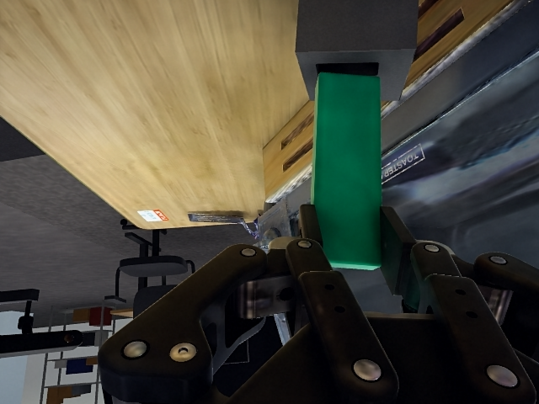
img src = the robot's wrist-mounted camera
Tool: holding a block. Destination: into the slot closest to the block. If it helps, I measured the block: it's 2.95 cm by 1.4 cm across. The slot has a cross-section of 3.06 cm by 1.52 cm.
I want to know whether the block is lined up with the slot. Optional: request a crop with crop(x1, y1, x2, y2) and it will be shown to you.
crop(220, 0, 490, 270)
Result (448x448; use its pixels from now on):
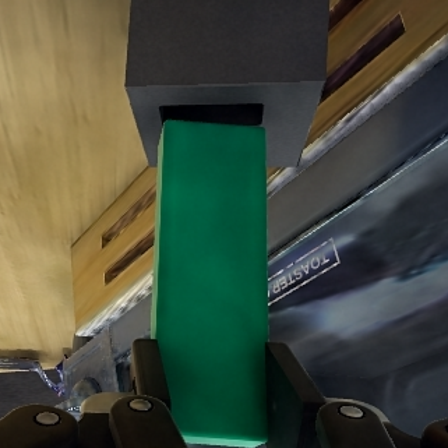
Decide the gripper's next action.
Swing the block's back end 2° left and 11° to the far side, pivoting on its leading end. Roll it 13° counterclockwise, as seen from its back end. Move the block 3.8 mm to the far side. Then push it straight in.
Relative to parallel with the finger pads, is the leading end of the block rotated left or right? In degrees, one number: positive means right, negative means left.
2
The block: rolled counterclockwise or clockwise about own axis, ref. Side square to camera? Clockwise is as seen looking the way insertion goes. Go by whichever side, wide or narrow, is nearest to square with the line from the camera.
Clockwise
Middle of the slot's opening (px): [210, 115]
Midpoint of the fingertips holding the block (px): [205, 373]
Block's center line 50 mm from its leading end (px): [208, 293]
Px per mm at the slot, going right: 3.4
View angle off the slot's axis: 66°
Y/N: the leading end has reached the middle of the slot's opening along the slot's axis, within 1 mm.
No
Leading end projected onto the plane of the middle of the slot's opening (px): [212, 110]
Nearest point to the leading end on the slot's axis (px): [209, 140]
